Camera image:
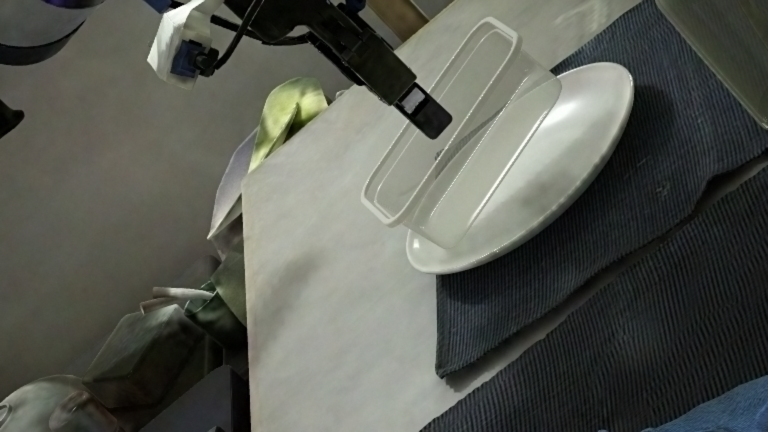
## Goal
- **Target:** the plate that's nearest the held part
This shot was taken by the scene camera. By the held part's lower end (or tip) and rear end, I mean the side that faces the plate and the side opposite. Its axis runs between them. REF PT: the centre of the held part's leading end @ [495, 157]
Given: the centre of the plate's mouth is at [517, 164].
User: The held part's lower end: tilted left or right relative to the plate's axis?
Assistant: Right
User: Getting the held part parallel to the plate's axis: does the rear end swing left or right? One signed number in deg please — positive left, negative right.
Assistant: -12
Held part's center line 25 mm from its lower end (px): [466, 137]
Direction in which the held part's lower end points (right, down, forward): [0.79, 0.52, 0.33]
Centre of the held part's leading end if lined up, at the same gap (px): [504, 149]
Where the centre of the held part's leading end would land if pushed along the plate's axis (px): [508, 172]
